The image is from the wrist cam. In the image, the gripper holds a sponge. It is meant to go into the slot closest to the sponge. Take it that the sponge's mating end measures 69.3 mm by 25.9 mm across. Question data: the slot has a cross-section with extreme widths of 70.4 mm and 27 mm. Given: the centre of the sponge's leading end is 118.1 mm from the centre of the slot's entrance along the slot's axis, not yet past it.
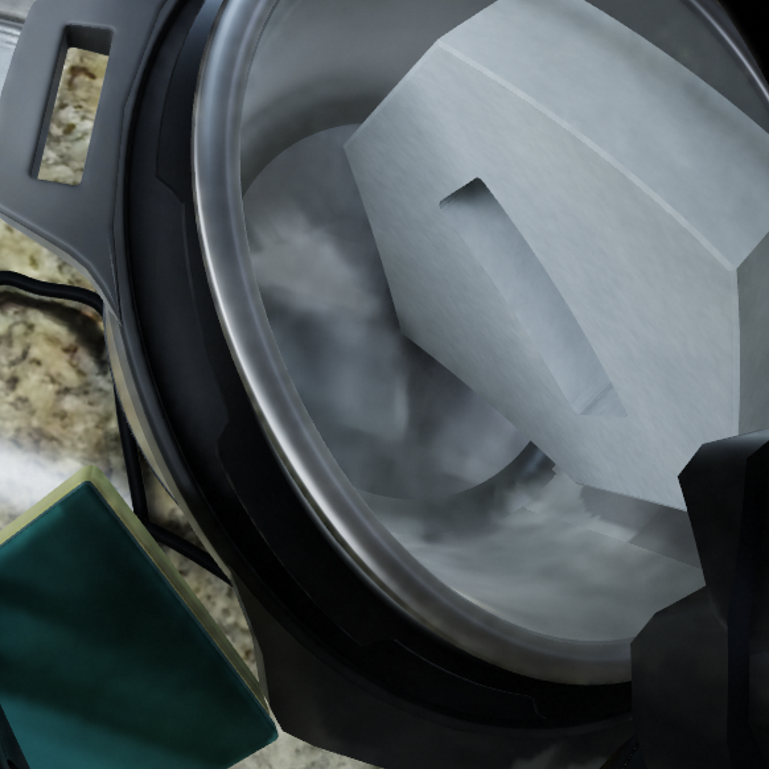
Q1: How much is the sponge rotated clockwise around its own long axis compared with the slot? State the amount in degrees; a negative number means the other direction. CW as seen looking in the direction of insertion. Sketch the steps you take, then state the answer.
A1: Across its leading end, its midline runs from [89, 468] to [274, 707]
Matched to the slot, that would run from [91, 465] to [276, 714]
So it's rolled about 5° clockwise
So: +5

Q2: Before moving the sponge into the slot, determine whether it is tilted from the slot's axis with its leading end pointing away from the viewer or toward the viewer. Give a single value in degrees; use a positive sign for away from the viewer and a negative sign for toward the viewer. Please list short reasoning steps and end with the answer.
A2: Leading end at [190, 595]
30 mm back along its center line: [78, 671]
If it were straight, that would be at [81, 680]
The difference has a component of 2.5 px away from the viewer
At about 1.22 px/mm, that's 2.5 / 1.22 = 2.0 mm
Its tail end leans asin(2.0 / 30) = 4° that way, so its leading end points toward the viewer
So: -4

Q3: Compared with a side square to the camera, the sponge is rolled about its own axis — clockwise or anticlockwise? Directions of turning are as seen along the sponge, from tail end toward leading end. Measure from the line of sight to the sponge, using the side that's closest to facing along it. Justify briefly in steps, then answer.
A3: Across its leading end, its midline runs from [89, 468] to [274, 707]
Square to the camera, that would run from [98, 464] to [278, 729]
So it's rolled about 21° clockwise
So: Clockwise

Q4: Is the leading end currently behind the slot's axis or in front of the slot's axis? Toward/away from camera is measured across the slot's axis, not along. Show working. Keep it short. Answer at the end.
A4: Leading end at [190, 595], slot at [536, 304]
Gap along the axis ≈ 118.1 mm
Pushed straight in, it lands at [573, 272]
Its miss has a component of 48.5 px toward the viewer
Scale that way ≈ 2.0 px/mm
Offset = 48.5 / 2.0 = 24.2 mm
So: In front

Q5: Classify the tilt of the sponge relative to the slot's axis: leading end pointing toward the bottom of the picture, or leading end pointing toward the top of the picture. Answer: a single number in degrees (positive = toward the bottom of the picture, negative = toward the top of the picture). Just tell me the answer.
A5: +4

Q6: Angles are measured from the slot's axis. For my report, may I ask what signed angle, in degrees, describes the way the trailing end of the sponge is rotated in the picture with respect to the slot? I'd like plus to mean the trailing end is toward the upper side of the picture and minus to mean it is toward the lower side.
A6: +4°
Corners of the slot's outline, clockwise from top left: [434, 202], [478, 176], [631, 418], [574, 414]
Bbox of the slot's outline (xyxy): [434, 176, 631, 418]
